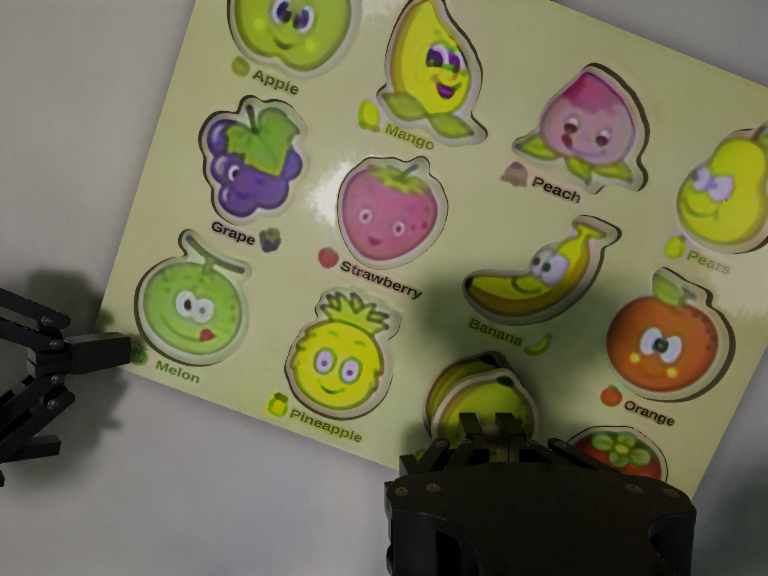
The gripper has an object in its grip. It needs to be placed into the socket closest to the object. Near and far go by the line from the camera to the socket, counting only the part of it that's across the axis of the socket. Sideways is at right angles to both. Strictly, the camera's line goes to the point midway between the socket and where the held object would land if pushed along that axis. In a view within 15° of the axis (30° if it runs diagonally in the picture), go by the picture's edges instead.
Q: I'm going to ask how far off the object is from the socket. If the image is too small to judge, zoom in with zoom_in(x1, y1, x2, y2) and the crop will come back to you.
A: zoom_in(400, 320, 630, 550)
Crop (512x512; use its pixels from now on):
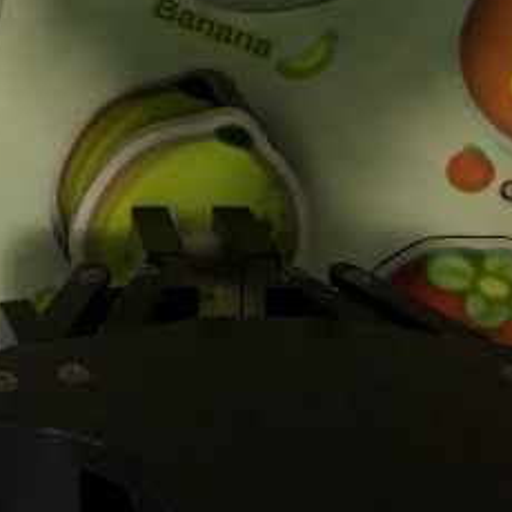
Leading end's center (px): (186, 231)
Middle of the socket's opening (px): (168, 198)
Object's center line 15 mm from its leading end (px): (202, 271)
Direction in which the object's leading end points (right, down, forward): [0.02, -0.19, 0.98]
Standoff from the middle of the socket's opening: 4.2 mm
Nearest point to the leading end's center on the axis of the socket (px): (173, 206)
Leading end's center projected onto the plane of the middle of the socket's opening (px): (181, 223)
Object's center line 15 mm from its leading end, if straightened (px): (204, 265)
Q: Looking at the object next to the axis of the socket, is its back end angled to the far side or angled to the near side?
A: Far side
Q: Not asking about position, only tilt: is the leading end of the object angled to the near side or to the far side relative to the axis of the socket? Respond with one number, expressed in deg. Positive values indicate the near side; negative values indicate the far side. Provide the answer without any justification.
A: 4
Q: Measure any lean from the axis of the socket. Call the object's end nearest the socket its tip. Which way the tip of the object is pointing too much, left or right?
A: It points too much to the right.
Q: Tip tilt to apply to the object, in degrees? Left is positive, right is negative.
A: +3°
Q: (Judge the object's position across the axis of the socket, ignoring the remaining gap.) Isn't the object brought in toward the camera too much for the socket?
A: No
